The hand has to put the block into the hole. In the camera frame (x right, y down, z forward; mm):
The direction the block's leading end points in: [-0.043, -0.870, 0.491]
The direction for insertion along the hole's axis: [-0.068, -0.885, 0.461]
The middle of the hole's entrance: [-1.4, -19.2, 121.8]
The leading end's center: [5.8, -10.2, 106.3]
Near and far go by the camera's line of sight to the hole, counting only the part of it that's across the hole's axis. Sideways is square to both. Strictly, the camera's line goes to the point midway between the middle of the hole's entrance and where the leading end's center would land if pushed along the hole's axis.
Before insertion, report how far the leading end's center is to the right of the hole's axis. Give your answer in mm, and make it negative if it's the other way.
7
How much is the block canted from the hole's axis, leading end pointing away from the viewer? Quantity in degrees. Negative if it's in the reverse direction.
2
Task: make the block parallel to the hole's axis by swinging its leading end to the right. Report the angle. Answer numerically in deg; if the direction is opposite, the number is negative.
-1
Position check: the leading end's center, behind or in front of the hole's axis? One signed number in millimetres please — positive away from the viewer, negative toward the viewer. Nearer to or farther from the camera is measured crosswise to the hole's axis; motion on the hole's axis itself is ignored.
-9
